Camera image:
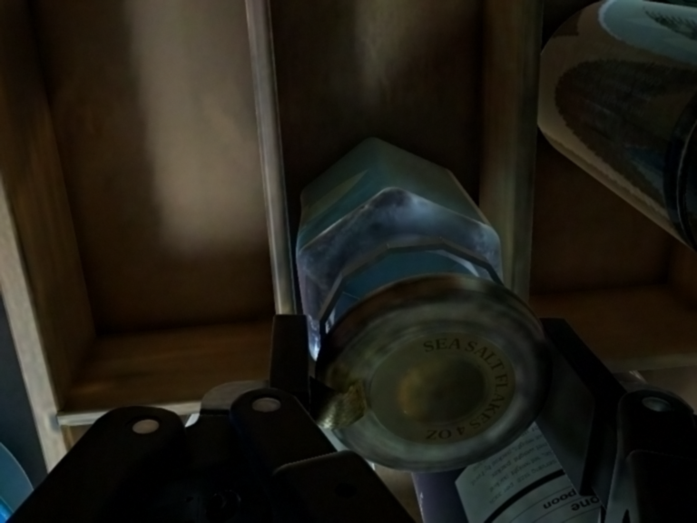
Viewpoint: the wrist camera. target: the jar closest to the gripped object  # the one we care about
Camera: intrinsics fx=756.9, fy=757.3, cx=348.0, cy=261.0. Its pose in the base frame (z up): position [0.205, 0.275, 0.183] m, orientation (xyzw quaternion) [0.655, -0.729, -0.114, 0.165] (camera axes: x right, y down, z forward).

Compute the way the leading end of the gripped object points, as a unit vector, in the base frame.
[0.15, -0.03, -0.99]
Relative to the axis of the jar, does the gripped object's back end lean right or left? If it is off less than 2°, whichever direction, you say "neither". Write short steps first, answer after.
Leading end at (431, 370)
10 mm back along its center line: (439, 402)
If it were straight, that would be at (441, 396)
The difference has a component of 3.6 px left
At about 4.97 px/mm, that's 3.6 / 4.97 = 0.7 mm
Its back end leans asin(0.7 / 10) = 4° that way, so its leading end points right
Answer: left
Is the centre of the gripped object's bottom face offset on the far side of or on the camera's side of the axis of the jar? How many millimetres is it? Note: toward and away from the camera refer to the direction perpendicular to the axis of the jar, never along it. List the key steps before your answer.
Leading end at (431, 370), jar at (418, 336)
Gap along the axis ≈ 6.1 mm
Pushed straight on, it lands at (426, 356)
Its miss has a component of 21.0 px away from the camera
Scale that way ≈ 3.95 px/mm
Offset = 21.0 / 3.95 = 5.3 mm
Answer: 5.3 mm to the far side
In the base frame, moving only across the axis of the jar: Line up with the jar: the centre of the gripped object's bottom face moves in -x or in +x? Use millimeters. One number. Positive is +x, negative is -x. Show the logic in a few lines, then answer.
Move right ≈ -0.1 mm, along [0.26, -0.97, 0.00]
Move away from the camera ≈ -5.3 mm, along [-0.97, -0.26, 0.00]
x: -0.1 × 0.26 + -5.3 × -0.97 = 5.1 mm
Answer: +5.1
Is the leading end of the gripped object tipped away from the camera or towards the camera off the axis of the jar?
towards
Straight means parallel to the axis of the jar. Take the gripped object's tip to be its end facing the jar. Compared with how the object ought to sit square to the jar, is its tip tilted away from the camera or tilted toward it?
Toward it
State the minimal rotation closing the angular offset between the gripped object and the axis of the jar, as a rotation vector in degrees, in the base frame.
[2, 9, 0]
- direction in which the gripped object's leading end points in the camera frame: [-0.07, -0.52, 0.85]
